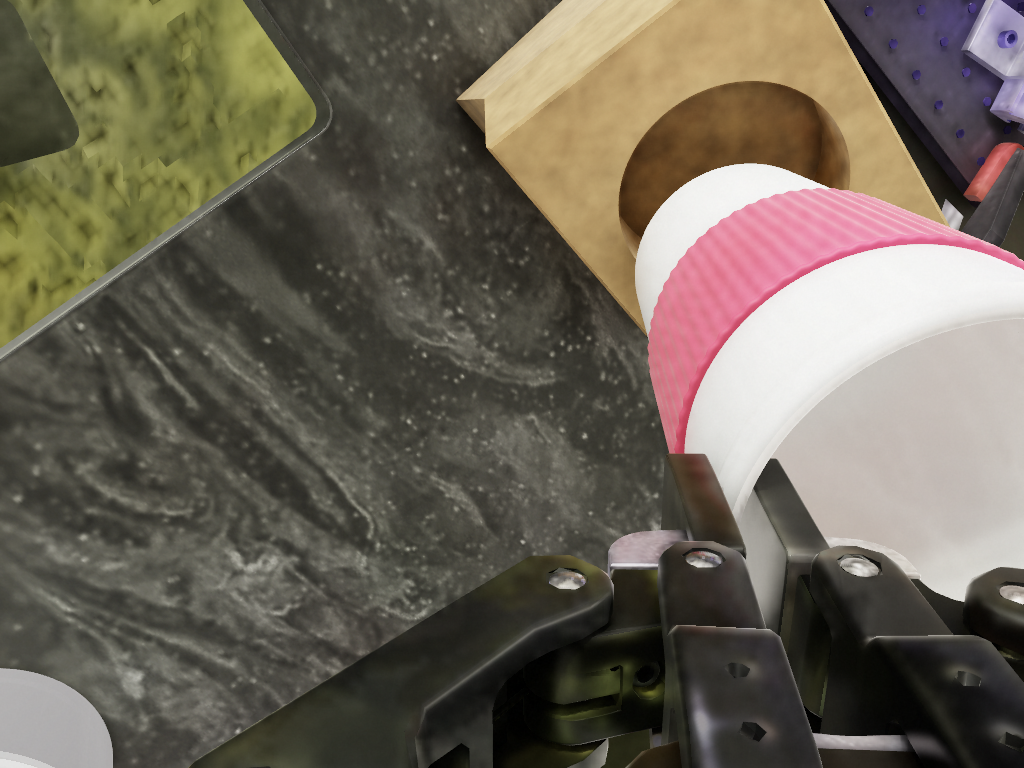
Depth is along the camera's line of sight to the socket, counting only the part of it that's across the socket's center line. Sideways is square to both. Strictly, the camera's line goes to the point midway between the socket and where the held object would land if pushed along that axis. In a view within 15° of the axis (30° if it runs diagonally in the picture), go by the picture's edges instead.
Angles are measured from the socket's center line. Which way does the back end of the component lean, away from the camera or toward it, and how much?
Toward the camera, 10 degrees.
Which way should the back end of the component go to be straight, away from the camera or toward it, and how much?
Away from the camera, 10 degrees.
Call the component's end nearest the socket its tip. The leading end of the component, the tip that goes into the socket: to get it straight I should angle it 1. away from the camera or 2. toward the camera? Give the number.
2
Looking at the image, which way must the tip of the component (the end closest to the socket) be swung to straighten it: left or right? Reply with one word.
right
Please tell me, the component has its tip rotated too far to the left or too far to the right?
Too far to the left.
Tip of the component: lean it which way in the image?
Right
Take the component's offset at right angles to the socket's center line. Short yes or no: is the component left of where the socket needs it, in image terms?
Yes
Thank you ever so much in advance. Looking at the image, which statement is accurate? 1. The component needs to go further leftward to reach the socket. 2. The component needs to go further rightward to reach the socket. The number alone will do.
2
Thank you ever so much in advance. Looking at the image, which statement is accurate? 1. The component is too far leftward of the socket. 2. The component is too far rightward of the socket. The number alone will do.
1
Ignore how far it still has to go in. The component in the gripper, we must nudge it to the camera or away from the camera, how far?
To the camera, 19.5 mm.
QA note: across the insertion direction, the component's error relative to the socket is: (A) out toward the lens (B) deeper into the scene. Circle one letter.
B
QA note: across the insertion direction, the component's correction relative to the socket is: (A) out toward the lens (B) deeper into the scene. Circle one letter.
A
